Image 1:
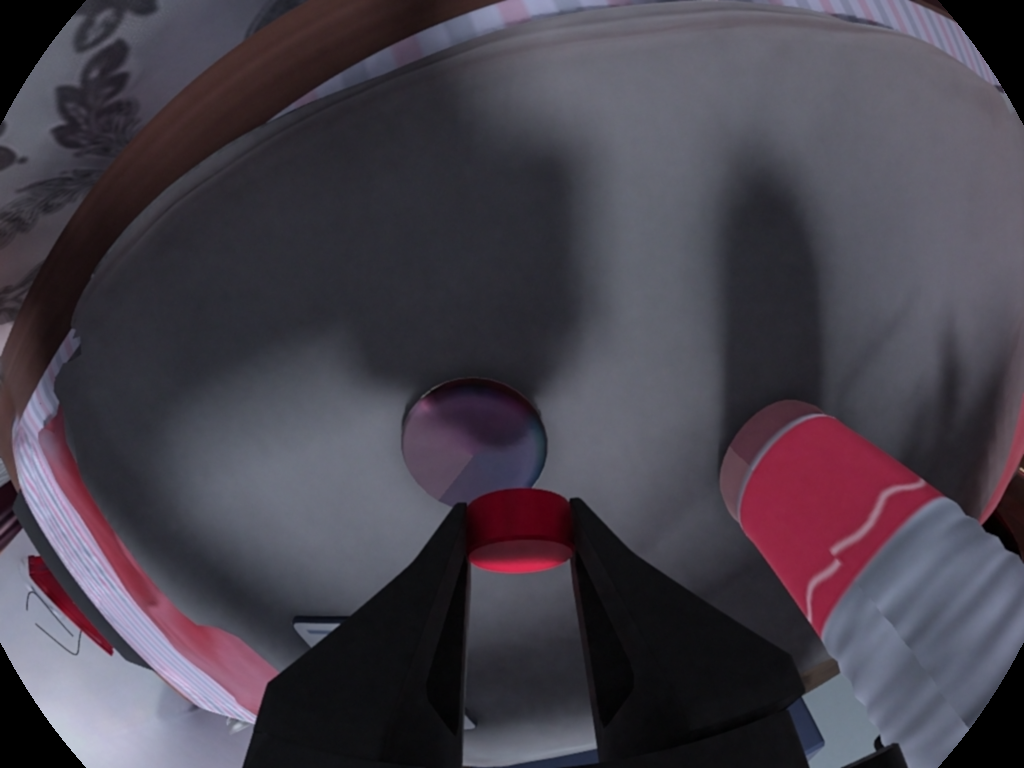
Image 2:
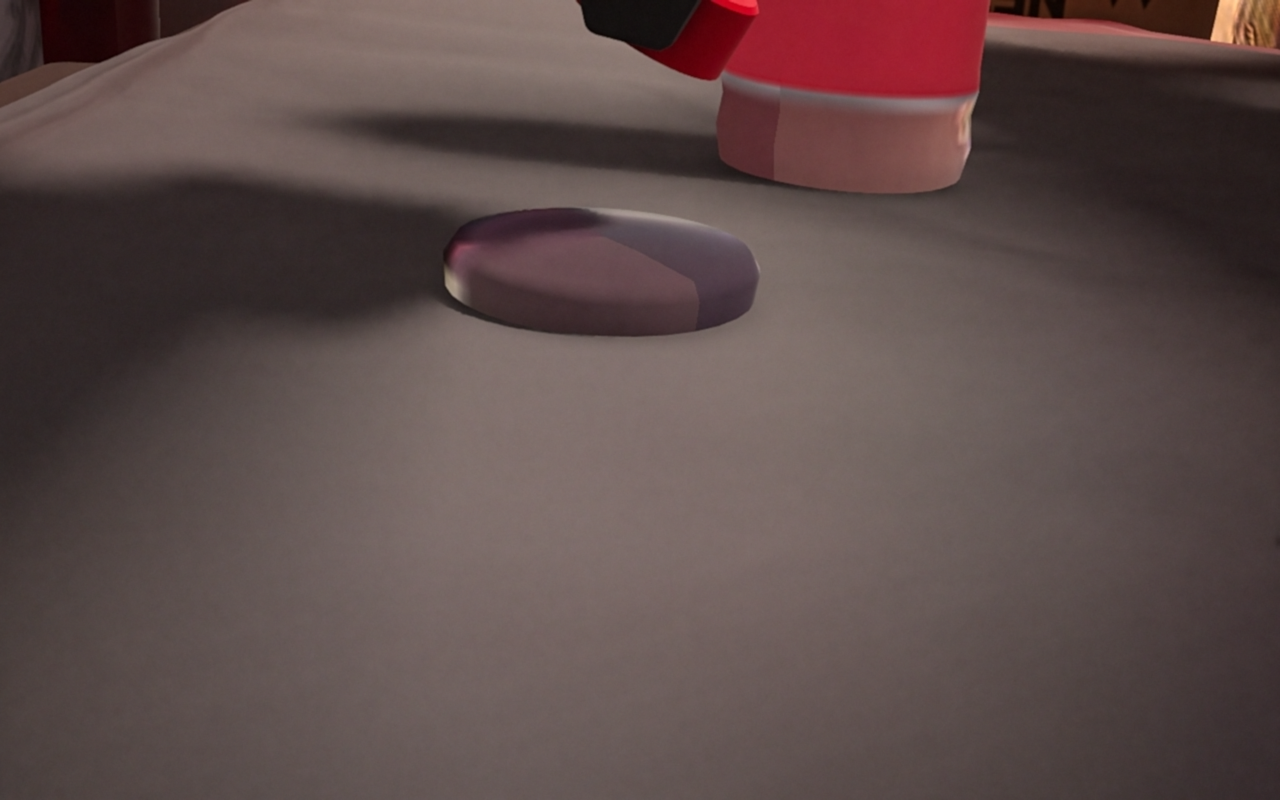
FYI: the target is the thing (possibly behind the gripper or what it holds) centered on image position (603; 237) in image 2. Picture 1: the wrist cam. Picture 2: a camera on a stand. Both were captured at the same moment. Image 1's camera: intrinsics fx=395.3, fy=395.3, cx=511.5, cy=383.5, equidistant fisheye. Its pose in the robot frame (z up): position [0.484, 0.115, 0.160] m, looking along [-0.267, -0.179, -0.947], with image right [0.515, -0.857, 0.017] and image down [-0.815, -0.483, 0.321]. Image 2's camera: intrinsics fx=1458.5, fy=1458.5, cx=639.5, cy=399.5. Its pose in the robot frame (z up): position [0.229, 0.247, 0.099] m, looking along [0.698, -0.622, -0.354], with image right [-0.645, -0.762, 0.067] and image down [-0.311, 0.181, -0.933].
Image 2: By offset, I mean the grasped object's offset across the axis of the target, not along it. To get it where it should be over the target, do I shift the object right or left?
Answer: left
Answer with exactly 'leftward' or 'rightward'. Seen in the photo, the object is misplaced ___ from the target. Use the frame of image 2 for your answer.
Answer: rightward
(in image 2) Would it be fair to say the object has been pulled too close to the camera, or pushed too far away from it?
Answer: pushed
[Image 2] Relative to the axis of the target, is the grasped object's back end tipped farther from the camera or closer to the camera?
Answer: closer
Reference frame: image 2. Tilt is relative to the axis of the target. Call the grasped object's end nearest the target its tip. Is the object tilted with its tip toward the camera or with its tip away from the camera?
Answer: It's tilted 8° with its tip away from the camera.
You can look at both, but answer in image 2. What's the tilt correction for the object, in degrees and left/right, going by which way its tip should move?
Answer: 26° right
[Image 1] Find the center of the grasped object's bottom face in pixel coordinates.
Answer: (518, 512)
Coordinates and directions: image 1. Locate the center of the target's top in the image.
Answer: (471, 456)
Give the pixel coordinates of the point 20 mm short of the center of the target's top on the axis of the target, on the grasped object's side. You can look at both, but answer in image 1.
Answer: (467, 486)
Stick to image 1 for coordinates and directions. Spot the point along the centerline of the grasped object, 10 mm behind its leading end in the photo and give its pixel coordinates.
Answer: (520, 544)
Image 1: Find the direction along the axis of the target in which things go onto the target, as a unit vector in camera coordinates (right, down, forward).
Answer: [-0.02, -0.32, 0.95]
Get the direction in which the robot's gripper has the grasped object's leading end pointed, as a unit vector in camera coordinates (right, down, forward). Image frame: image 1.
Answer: [-0.03, -0.72, 0.69]
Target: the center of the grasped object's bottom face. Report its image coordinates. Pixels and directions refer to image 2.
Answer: (645, 31)
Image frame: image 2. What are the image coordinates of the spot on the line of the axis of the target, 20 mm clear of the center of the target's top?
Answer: (609, 121)
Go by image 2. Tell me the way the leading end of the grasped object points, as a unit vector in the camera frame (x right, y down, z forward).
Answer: [-0.50, 0.75, 0.43]
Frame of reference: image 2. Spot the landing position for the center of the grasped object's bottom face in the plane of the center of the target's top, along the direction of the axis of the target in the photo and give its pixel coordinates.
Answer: (633, 218)
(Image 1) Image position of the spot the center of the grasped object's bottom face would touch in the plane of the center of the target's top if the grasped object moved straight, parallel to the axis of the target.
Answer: (515, 456)
